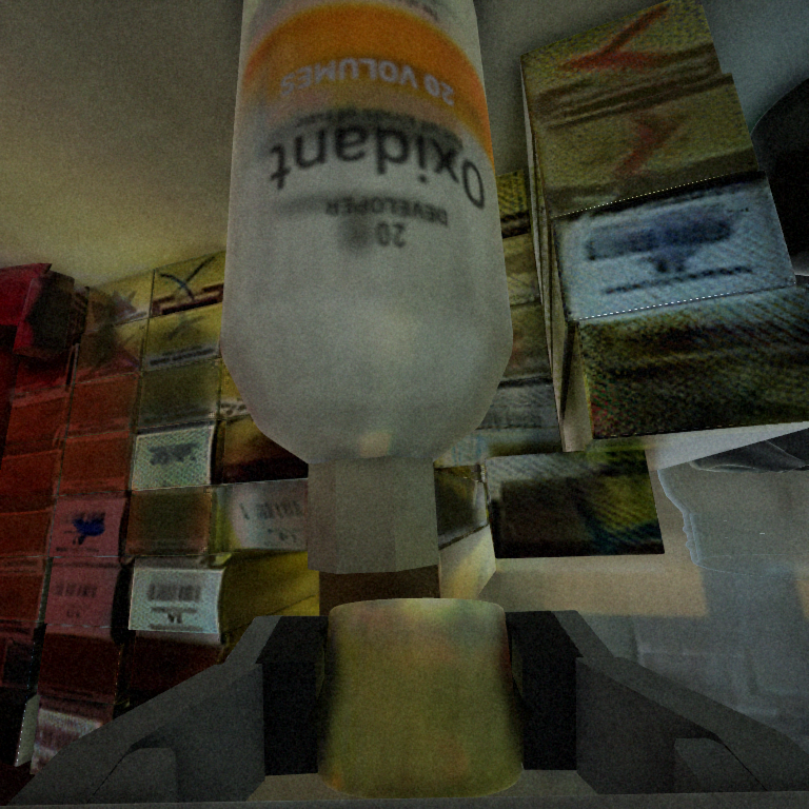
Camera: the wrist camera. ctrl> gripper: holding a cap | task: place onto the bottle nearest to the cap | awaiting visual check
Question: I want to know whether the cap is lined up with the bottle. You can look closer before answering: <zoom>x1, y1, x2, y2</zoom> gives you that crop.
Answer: <zoom>160, 379, 590, 809</zoom>
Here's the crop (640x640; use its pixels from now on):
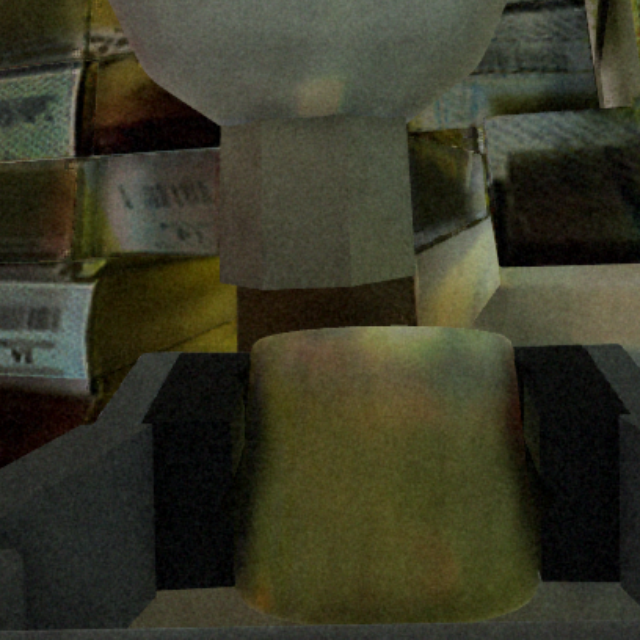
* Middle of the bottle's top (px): [322, 273]
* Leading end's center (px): [381, 340]
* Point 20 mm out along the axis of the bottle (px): [326, 431]
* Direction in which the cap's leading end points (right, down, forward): [-0.01, -0.85, 0.52]
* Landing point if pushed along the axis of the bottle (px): [378, 275]

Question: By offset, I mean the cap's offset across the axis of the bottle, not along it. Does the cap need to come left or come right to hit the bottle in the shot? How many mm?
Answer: Left, 7.7 mm

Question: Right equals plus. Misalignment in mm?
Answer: 7.7 mm

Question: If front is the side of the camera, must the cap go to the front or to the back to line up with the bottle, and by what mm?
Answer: To the back, 4.9 mm.

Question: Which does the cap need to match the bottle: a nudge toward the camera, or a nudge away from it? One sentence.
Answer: It needs a nudge away from the camera.

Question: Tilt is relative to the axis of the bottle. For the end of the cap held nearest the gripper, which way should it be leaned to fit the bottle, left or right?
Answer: right

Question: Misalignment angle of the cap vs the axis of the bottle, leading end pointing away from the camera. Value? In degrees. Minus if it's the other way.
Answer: 18

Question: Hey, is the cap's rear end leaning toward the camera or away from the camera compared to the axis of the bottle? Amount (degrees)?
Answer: Toward, 18°
